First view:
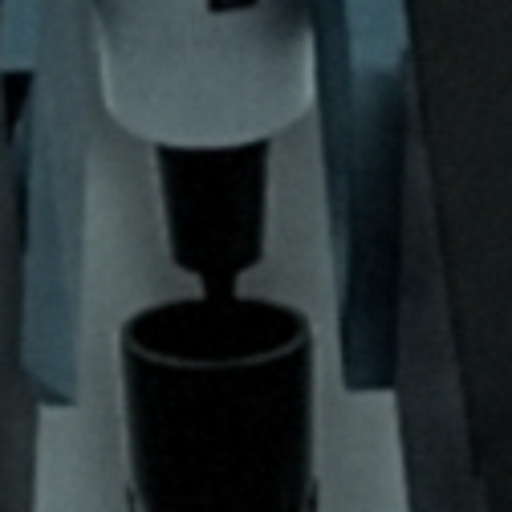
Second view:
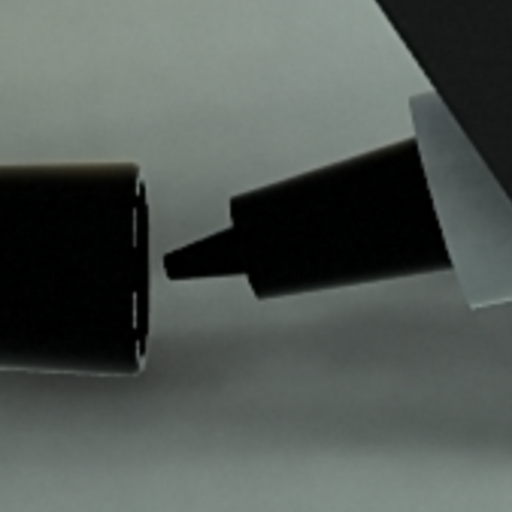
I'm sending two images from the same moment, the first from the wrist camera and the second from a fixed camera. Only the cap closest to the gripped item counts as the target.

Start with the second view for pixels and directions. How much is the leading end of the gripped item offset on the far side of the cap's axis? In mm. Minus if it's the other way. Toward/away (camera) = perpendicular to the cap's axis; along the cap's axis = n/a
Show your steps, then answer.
The second view: leading end at (167, 268), cap at (142, 268)
The first view: leading end at (220, 308), cap at (215, 329)
Let g be the gap along the axis, d the offset away from the second view's camera, and s the offset downward in the second view
s ≈ -0.1 mm
In the second view it looks 1.8 mm out along the axis: 1.0 g + 0.08 d = 1.8
In the first view it looks 0.5 mm across the axis (right is positive): -0.89 d + 0.45 s = 0.5
Solving: g = 1.8 mm, d = -0.6 mm
Final answer: -0.6

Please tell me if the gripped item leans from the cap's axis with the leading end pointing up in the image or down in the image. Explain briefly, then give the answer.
Leading end at (167, 268)
20 mm back along its center line: (441, 201)
If it were straight, that would be at (452, 273)
The difference has a component of 71.2 px up in the image
At about 14.01 px/mm, that's 71.2 / 14.01 = 5.1 mm
Its back end leans asin(5.1 / 20) = 15° that way, so its leading end points down in the image
Final answer: Down

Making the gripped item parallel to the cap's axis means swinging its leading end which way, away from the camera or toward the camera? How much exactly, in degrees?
7° toward

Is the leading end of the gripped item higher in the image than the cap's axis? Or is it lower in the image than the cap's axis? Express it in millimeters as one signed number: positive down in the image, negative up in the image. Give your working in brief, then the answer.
Leading end at (167, 268), cap at (142, 268)
Gap along the axis ≈ 1.9 mm
Pushed straight in, it lands at (141, 267)
Its miss has a component of 0.7 px up in the image
Scale that way ≈ 13.4 px/mm
Offset = 0.7 / 13.4 = 0.1 mm
Final answer: -0.1

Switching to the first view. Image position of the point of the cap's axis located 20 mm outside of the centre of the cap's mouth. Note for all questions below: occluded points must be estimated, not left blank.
(204, 85)

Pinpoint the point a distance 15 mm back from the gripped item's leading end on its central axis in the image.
(211, 147)

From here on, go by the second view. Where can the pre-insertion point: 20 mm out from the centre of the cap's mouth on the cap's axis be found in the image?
(424, 273)

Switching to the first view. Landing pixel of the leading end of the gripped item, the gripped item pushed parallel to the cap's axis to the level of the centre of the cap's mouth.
(221, 330)

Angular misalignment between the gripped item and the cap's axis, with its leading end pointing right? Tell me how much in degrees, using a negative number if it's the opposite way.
0

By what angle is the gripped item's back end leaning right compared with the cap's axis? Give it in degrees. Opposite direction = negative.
0
